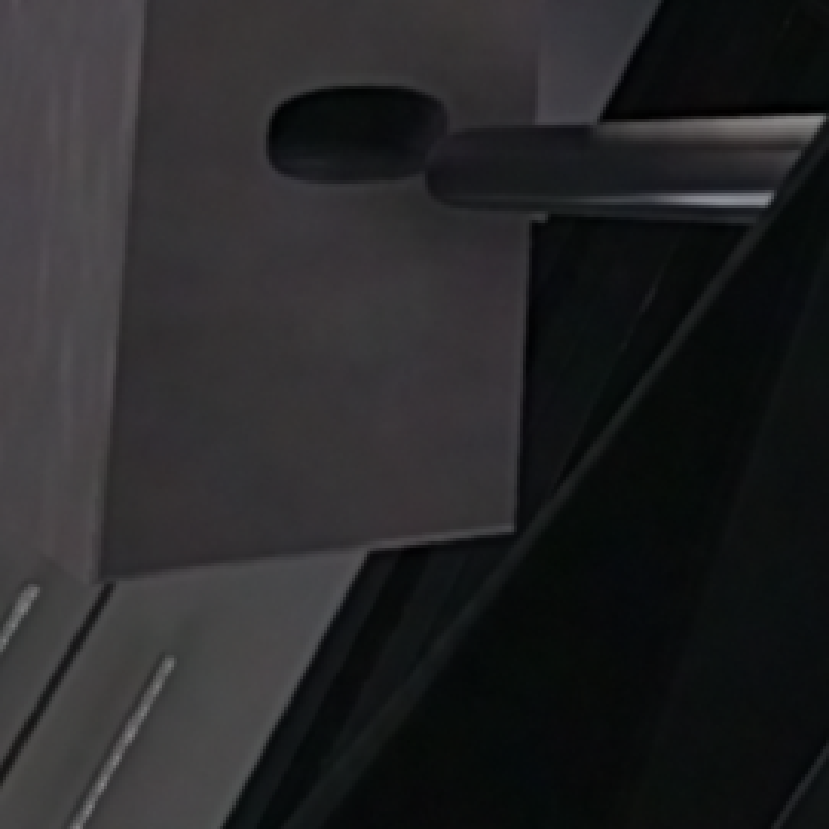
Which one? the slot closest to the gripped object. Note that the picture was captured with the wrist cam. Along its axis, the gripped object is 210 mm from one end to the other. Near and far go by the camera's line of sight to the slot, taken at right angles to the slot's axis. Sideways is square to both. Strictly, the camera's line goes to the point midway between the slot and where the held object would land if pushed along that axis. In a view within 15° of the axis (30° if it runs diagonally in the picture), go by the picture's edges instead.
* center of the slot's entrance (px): [359, 133]
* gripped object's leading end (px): [488, 168]
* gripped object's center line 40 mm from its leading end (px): [747, 165]
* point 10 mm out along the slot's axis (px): [426, 149]
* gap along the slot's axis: 4.0 mm
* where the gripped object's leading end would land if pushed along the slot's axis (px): [460, 161]

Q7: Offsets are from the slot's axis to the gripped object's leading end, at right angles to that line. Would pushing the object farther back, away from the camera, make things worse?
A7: Yes

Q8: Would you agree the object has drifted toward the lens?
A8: No

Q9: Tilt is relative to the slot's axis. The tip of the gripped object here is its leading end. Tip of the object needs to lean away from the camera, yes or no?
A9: No

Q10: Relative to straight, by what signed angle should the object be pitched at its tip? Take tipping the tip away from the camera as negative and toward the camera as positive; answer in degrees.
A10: +8.5°

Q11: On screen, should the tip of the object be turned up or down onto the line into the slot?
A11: up

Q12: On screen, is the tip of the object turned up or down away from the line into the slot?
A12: down

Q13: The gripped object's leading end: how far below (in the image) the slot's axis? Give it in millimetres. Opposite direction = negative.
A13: 0.2
